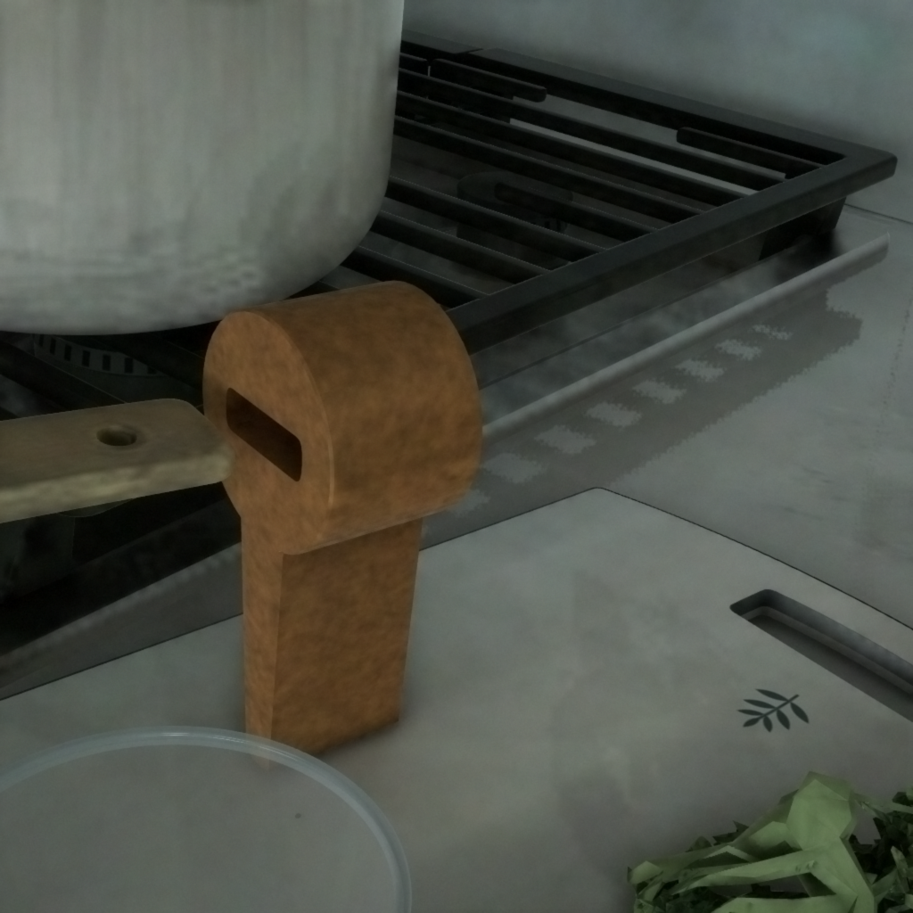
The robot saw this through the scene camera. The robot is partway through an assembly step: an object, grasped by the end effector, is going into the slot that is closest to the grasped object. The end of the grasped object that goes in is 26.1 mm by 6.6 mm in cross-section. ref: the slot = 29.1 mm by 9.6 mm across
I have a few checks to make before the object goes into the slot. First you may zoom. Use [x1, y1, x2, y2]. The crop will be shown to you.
[0, 180, 460, 640]
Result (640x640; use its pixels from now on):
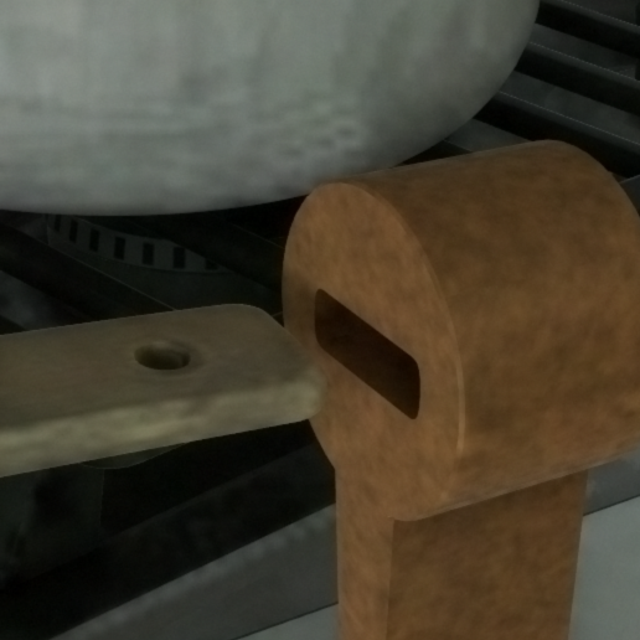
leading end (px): [298, 355]
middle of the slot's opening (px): [365, 352]
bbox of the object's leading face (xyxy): [263, 307, 335, 405]
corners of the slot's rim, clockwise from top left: [314, 283], [421, 363], [419, 425], [314, 342]
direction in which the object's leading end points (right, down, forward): [0.81, -0.16, 0.56]
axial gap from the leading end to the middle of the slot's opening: 10 mm
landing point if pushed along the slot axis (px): [362, 340]
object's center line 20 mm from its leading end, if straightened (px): [165, 387]

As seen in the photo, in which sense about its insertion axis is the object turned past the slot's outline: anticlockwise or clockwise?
clockwise

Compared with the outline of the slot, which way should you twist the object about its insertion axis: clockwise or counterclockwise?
Twist it counterclockwise.

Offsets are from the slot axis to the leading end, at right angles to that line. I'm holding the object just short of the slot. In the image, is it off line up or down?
up

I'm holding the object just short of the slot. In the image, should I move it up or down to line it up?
down

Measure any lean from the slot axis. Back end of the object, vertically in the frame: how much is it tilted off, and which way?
4°, up

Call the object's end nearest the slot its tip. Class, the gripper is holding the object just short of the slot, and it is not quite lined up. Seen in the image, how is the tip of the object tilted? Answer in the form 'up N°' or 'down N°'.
down 4°

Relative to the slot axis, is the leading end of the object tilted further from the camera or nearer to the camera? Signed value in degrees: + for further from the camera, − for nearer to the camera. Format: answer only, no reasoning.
0

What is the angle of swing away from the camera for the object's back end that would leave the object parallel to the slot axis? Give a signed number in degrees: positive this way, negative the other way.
0
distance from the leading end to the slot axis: 2 mm
